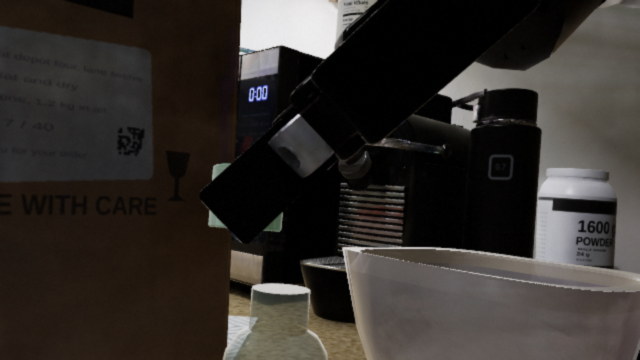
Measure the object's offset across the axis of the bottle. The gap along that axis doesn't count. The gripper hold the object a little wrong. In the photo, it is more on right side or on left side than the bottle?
Left side

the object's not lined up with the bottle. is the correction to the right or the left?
to the right

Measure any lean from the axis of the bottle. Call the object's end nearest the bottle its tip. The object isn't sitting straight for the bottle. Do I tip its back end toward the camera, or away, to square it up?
Toward

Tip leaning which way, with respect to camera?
Toward the camera.

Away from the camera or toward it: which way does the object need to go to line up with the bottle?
toward
